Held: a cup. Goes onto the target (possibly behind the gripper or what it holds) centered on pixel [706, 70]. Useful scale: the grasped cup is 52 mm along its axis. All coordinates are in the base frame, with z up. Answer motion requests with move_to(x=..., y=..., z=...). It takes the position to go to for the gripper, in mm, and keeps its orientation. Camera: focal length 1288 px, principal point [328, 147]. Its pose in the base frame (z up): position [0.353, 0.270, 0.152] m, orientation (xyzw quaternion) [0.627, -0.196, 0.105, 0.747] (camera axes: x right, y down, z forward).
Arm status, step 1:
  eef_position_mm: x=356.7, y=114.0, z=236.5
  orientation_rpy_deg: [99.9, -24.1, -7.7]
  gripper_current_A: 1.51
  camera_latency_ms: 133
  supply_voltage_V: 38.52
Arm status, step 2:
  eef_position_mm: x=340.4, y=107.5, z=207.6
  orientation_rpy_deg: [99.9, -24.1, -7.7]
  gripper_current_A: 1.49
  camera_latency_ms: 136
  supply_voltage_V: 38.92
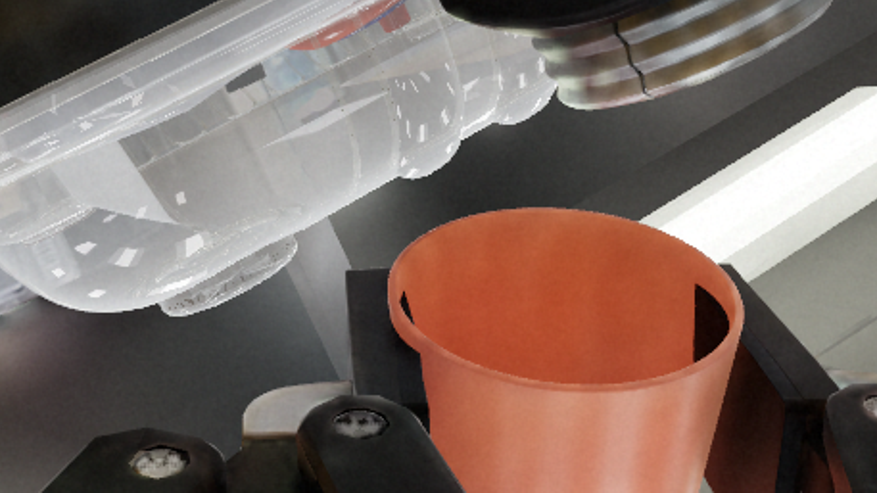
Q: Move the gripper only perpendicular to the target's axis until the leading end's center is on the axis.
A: move_to(x=364.1, y=110.7, z=207.6)

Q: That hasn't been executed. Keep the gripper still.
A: move_to(x=340.4, y=107.5, z=207.6)

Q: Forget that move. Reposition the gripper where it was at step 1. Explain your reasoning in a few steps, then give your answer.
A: Now at x=340.4, y=107.5, z=207.6
Move by x=16.3, y=6.5, z=28.9
x: 340.4 + 16.3 = 356.7
y: 107.5 + 6.5 = 114.0
z: 207.6 + 28.9 = 236.5
Answer: move_to(x=356.7, y=114.0, z=236.5)

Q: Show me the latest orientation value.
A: [99.9, -24.1, -7.7]
